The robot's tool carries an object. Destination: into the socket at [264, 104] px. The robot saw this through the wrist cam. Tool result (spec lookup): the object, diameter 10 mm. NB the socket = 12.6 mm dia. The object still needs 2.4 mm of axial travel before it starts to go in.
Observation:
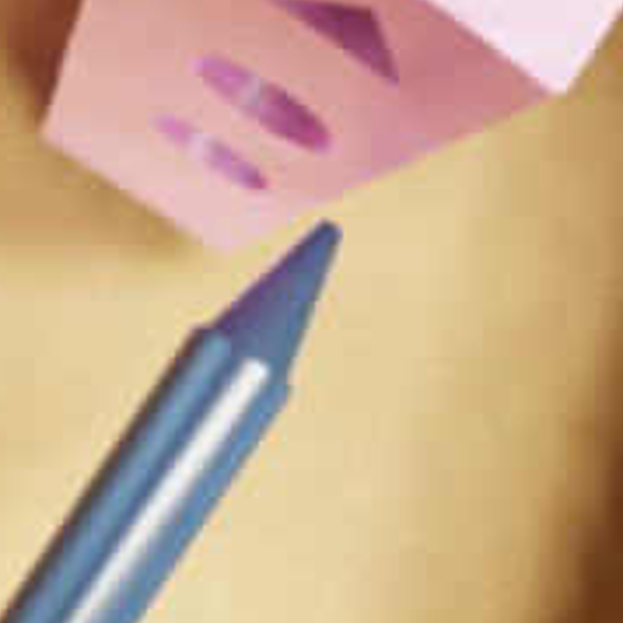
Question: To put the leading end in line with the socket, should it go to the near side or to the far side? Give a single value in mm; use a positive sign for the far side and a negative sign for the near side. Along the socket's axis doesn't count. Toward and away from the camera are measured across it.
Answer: -12.1
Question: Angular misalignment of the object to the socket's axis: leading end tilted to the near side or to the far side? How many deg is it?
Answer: 5.0° to the far side
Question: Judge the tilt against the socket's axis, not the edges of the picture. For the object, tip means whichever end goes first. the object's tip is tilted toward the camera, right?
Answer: no
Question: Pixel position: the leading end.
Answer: (333,225)
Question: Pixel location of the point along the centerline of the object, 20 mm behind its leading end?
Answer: (204,415)
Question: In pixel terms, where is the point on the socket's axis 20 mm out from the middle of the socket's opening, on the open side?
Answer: (122,313)
